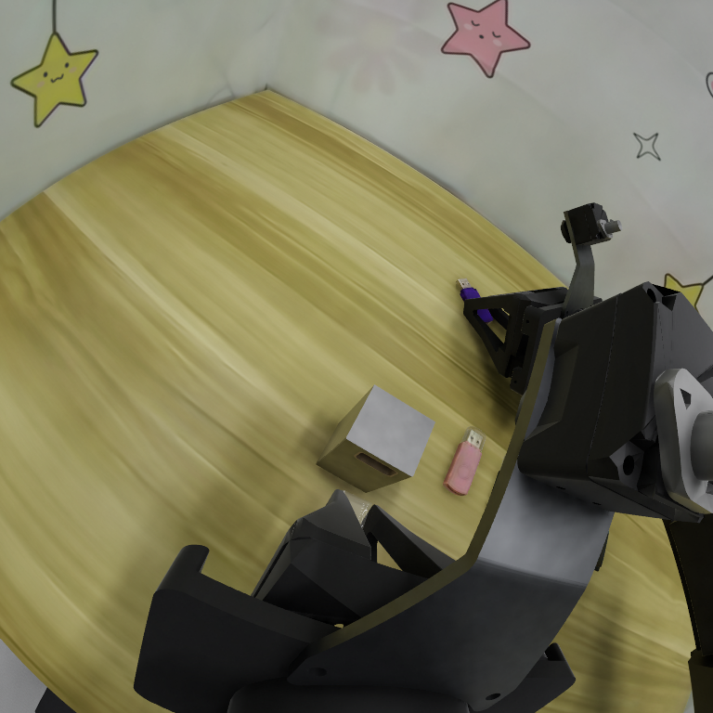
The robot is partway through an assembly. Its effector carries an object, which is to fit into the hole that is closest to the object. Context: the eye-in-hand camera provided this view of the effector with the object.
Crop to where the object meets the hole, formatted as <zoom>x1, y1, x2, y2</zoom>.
<zoom>330, 430, 430, 530</zoom>
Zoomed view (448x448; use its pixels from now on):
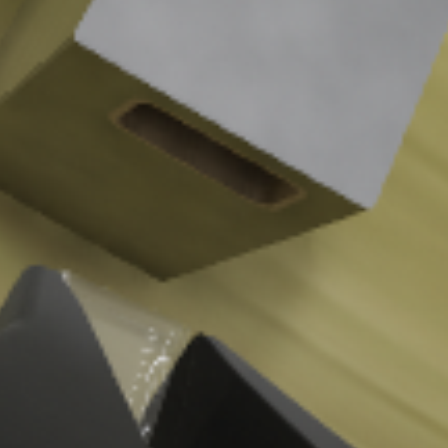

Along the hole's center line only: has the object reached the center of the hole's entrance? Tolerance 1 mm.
no
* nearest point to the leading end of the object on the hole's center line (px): (125, 321)

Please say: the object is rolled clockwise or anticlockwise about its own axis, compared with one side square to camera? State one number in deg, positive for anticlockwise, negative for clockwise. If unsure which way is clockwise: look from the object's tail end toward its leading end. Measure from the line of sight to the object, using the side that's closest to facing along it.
-23

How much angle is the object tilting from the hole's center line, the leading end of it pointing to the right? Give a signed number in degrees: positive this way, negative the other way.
-7
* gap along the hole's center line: 21.0 mm
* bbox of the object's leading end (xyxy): [25, 264, 196, 334]

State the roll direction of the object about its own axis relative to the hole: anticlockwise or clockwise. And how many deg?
8 deg clockwise
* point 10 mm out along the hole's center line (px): (168, 233)

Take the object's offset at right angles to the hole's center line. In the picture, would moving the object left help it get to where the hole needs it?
No

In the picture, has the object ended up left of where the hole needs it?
Yes
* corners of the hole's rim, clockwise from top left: (112, 121), (144, 99), (304, 191), (263, 207)
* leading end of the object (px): (110, 301)

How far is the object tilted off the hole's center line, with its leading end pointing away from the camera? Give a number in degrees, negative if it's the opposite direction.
2
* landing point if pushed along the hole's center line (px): (195, 131)
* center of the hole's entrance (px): (206, 156)

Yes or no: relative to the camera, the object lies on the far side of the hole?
No

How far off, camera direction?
5.7 mm too close to the camera.
